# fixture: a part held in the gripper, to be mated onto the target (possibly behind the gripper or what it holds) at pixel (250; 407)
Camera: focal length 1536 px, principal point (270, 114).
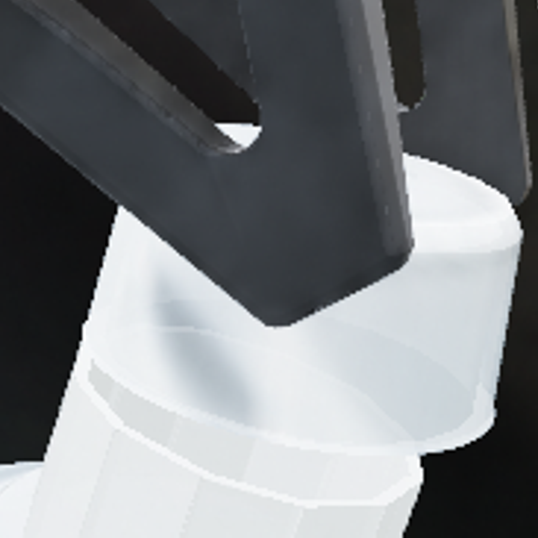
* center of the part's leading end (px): (290, 364)
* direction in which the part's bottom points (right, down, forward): [-0.19, 0.97, 0.17]
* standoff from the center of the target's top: 3.7 mm
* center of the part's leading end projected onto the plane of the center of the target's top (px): (278, 397)

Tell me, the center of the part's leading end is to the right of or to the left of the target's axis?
right

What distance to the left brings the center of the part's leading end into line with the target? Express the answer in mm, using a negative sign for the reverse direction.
2.3

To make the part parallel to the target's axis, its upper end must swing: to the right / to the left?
right

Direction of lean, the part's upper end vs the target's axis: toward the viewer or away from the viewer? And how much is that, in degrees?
2° away

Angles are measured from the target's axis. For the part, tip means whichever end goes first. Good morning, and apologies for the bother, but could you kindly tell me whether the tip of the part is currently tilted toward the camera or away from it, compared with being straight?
Toward

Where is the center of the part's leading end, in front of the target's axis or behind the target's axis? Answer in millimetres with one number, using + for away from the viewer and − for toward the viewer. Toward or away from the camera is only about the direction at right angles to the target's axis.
5.0
